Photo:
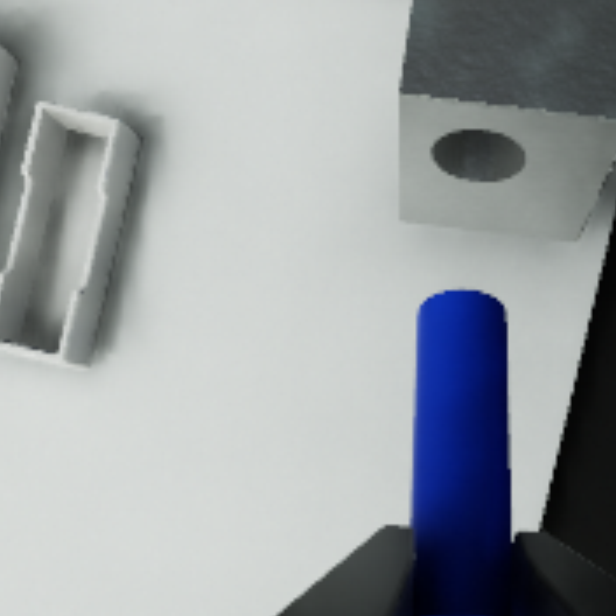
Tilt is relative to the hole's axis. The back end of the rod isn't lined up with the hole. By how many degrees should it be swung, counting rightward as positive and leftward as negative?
-5°

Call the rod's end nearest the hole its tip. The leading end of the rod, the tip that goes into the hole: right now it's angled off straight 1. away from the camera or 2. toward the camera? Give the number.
1

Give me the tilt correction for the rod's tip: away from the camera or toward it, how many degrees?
Toward the camera, 13°

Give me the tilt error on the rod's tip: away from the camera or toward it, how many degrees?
Away from the camera, 13°

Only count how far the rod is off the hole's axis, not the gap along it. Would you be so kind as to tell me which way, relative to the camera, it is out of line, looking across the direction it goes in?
Toward the camera

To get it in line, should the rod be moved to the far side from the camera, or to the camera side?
To the far side from the camera, 9.8 mm.

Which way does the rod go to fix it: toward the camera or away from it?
Away from the camera, 9.8 mm.
